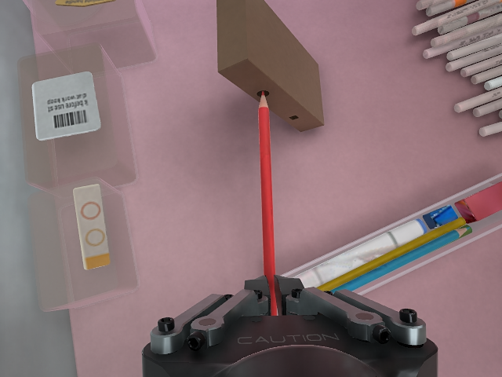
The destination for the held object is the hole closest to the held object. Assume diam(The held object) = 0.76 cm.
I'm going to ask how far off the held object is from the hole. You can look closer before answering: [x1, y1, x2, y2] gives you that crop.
[220, 50, 320, 150]
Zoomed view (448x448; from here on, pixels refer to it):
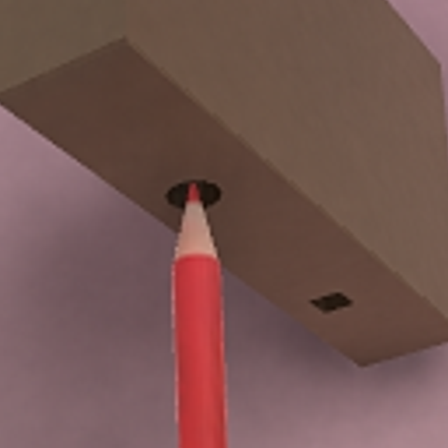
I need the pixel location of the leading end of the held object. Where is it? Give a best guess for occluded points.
[193, 184]
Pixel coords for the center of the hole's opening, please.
[193, 195]
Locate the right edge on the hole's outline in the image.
[222, 193]
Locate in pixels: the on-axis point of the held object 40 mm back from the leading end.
[202, 430]
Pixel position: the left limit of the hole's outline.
[165, 197]
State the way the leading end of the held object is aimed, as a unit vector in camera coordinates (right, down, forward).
[-0.03, -0.98, 0.19]
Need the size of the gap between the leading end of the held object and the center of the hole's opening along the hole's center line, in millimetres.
1.9 mm
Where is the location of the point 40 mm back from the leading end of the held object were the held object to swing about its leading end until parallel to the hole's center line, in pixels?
[205, 424]
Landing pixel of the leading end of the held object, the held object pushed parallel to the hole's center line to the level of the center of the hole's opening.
[192, 173]
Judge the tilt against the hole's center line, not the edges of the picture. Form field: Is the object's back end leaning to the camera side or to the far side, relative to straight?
The back end leans 4° to the far side.
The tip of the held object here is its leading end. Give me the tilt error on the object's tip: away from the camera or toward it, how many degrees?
Toward the camera, 4°
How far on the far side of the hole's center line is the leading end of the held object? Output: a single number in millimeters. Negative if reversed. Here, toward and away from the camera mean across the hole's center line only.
-6.7
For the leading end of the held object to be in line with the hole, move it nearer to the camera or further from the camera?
Further
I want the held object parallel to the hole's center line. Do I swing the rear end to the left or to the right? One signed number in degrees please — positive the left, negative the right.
-1
